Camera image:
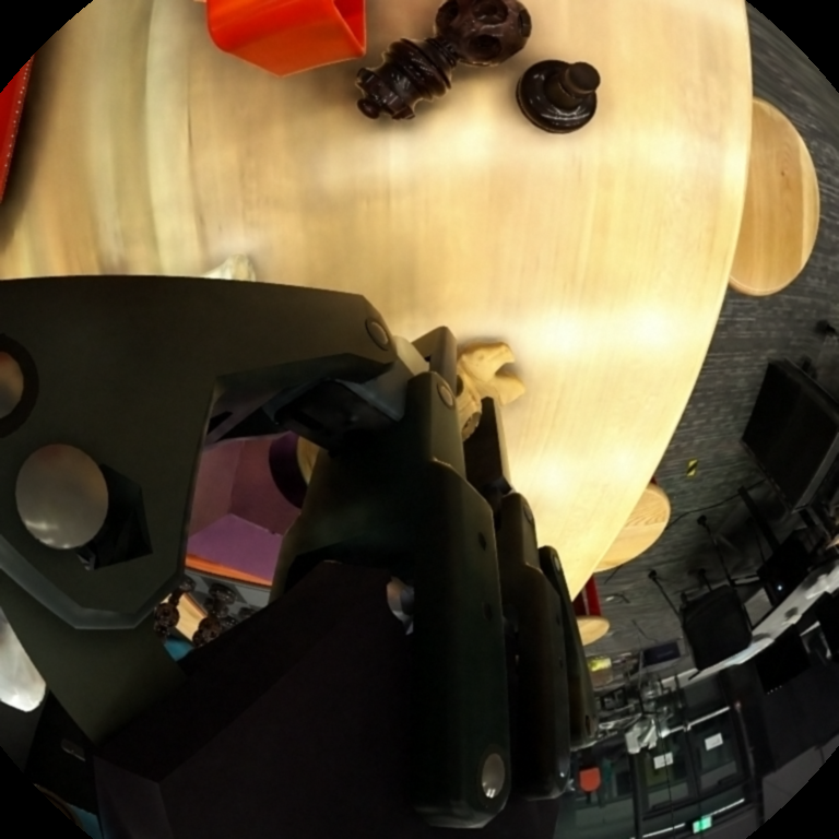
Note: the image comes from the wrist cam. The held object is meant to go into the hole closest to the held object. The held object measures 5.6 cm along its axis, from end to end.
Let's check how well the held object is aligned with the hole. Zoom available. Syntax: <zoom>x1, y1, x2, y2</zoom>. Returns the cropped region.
<zoom>180, 260, 570, 650</zoom>
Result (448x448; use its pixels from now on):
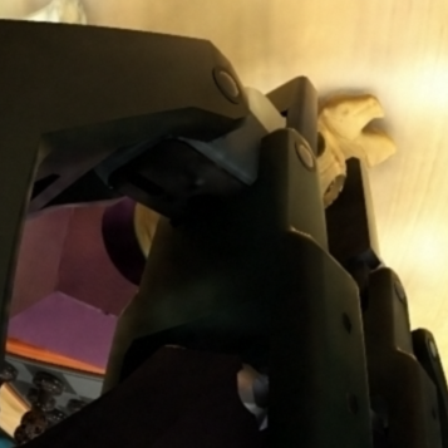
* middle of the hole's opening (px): (144, 241)
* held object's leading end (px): (169, 240)
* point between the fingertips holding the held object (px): (303, 140)
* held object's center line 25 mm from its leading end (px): (236, 202)
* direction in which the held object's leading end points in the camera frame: [-0.83, 0.47, 0.31]
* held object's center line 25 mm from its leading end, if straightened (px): (233, 204)
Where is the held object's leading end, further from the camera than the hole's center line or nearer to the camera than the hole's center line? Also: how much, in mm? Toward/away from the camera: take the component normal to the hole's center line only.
nearer, 6 mm
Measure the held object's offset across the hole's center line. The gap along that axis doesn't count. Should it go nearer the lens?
No
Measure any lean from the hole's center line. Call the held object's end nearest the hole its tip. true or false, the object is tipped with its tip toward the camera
true
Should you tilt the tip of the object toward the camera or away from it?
away
